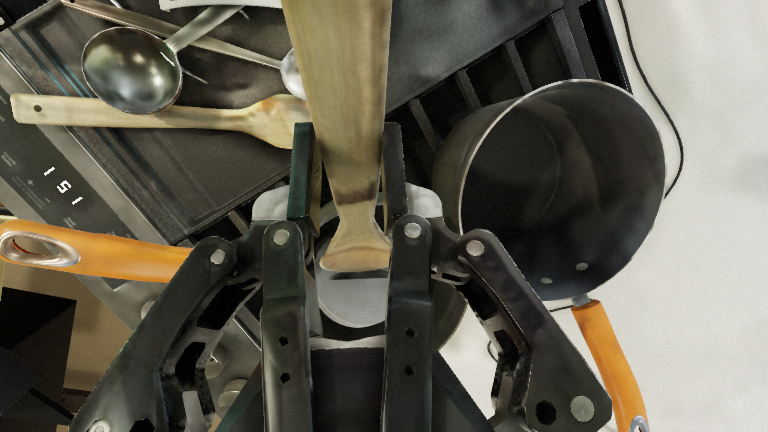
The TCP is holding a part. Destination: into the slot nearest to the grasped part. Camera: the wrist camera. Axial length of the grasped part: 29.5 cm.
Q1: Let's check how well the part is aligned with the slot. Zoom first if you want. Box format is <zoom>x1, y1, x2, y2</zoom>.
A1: <zoom>260, 110, 500, 350</zoom>
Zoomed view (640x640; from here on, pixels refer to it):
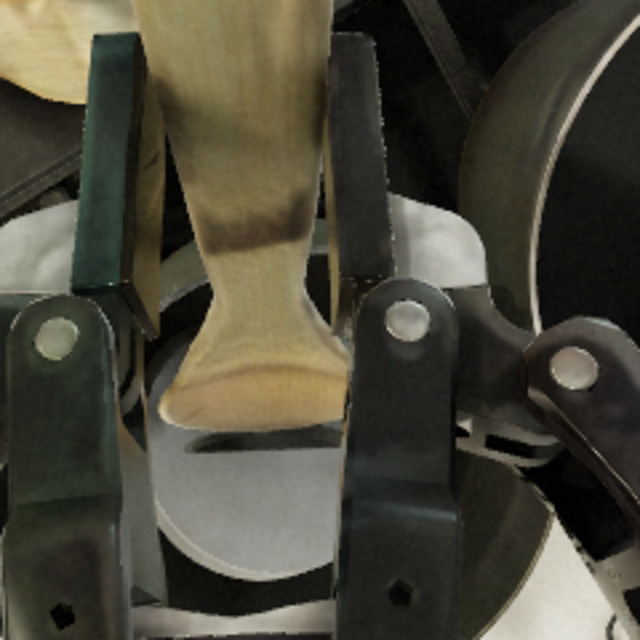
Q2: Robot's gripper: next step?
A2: Swing the part's tail end 11.0 degrees right, pivoting on its leading end. Shift the part 4 mm right and 2 mm toward the bottom of the picture. Then guide it straight in.
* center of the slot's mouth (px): (275, 436)
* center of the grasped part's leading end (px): (270, 423)
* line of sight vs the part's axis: 13.2 degrees
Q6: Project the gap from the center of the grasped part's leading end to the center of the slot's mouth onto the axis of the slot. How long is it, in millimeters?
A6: Hard to tell at this size: probably 0 to 25 mm. A closer look would help.
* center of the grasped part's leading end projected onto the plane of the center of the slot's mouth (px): (264, 431)
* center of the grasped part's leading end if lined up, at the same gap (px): (281, 429)
